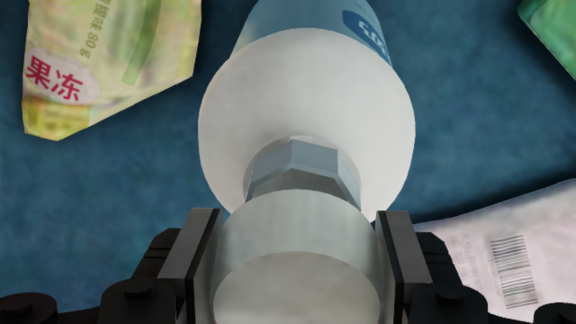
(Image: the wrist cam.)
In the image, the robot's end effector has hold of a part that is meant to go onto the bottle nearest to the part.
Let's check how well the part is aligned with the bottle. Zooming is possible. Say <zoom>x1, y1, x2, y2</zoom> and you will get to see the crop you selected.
<zoom>90, 24, 390, 324</zoom>
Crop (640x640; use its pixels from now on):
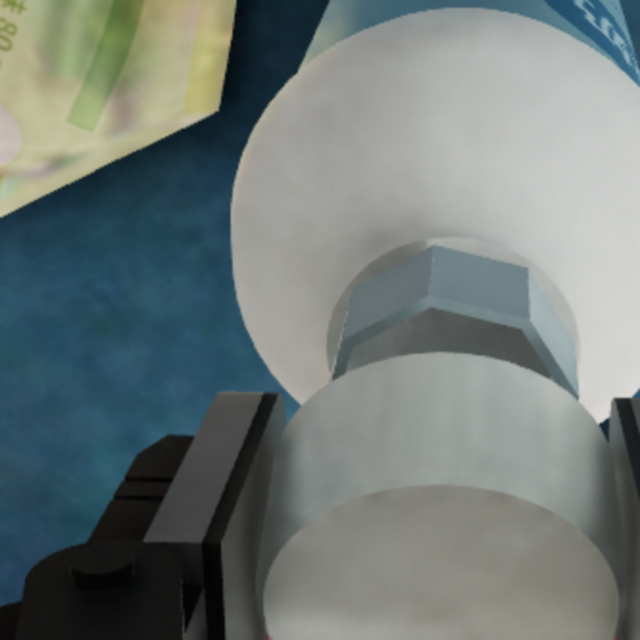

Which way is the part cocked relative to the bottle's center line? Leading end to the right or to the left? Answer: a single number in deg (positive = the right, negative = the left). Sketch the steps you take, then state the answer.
Leading end at [443, 484]
10 mm back along its center line: [442, 555]
If it were straight, that would be at [439, 540]
The difference has a component of 3.8 px to the right
At about 10.06 px/mm, that's 3.8 / 10.06 = 0.4 mm
Its tail end leans asin(0.4 / 10) = 2° that way, so its leading end points to the left
=> -2

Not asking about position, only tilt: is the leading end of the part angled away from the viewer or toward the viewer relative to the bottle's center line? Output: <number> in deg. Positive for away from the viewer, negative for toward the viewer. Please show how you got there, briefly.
Leading end at [443, 484]
10 mm back along its center line: [442, 555]
If it were straight, that would be at [439, 540]
The difference has a component of 15.2 px away from the viewer
At about 8.22 px/mm, that's 15.2 / 8.22 = 1.8 mm
Its tail end leans asin(1.8 / 10) = 10° that way, so its leading end points toward the viewer
=> -10

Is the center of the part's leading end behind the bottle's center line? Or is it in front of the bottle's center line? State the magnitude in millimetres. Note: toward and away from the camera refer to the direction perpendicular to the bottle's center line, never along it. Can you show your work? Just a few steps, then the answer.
Leading end at [443, 484], bottle at [448, 411]
Gap along the axis ≈ 17.7 mm
Pushed straight on, it lands at [449, 398]
Its miss has a component of 12.8 px toward the viewer
Scale that way ≈ 7.38 px/mm
Offset = 12.8 / 7.38 = 1.7 mm
=> 1.7 mm in front

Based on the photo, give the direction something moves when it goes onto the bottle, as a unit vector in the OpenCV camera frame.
[0.05, -0.44, 0.90]

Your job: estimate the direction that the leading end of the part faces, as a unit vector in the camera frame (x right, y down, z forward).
[0.02, -0.60, 0.80]

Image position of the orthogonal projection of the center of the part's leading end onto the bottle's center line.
[442, 498]
